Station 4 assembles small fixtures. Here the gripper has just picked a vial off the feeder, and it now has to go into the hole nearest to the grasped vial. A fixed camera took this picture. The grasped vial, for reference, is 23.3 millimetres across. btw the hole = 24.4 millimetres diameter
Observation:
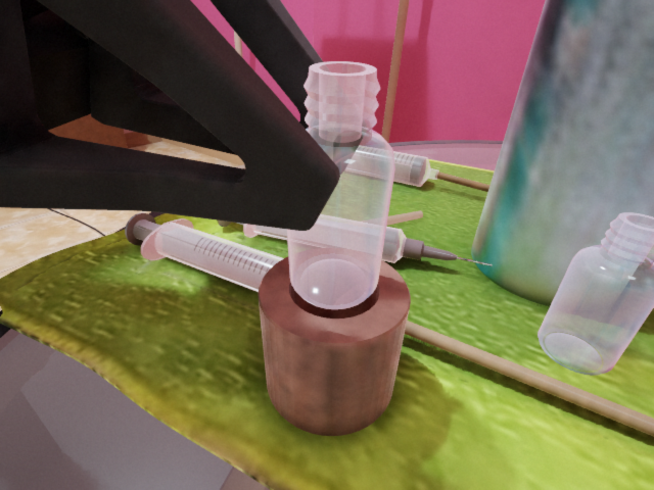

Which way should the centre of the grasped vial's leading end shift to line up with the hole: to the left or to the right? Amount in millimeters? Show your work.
Bottom at (333, 280), hole at (334, 286)
Gap along the axis ≈ 1.6 mm
Pushed straight in, it lands at (333, 285)
Its miss has a component of 0.8 px to the left
Scale that way ≈ 3.7 px/mm
Offset = 0.8 / 3.7 = 0.2 mm
Answer: Right, 0.2 mm
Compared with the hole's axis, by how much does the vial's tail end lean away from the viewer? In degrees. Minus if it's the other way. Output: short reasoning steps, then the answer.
If it were straight, the vial would be seen about 53° from end-on
It's seen about 46° from end-on
Its tail end leans 53 - 46 = 7° toward the viewer, so its bottom points away from the viewer
Answer: -7
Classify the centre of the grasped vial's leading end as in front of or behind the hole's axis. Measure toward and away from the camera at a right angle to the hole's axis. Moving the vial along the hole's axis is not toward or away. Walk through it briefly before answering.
Bottom at (333, 280), hole at (334, 286)
Gap along the axis ≈ 1.6 mm
Pushed straight in, it lands at (333, 285)
Its miss has a component of 1.7 px away from the viewer
Scale that way ≈ 2.3 px/mm
Offset = 1.7 / 2.3 = 0.7 mm
Answer: Behind
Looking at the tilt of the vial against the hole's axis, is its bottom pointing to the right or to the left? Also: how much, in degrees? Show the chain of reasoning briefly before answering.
Bottom at (333, 280)
50 mm back along its center line: (342, 79)
If it were straight, that would be at (343, 74)
The difference has a component of 1.2 px to the left
At about 5.34 px/mm, that's 1.2 / 5.34 = 0.2 mm
Its tail end leans asin(0.2 / 50) = 0° that way
Answer: 0°
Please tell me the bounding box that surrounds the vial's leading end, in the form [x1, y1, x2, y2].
[291, 253, 375, 312]
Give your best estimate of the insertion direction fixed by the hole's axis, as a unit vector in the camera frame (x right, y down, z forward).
[-0.03, 0.85, 0.52]
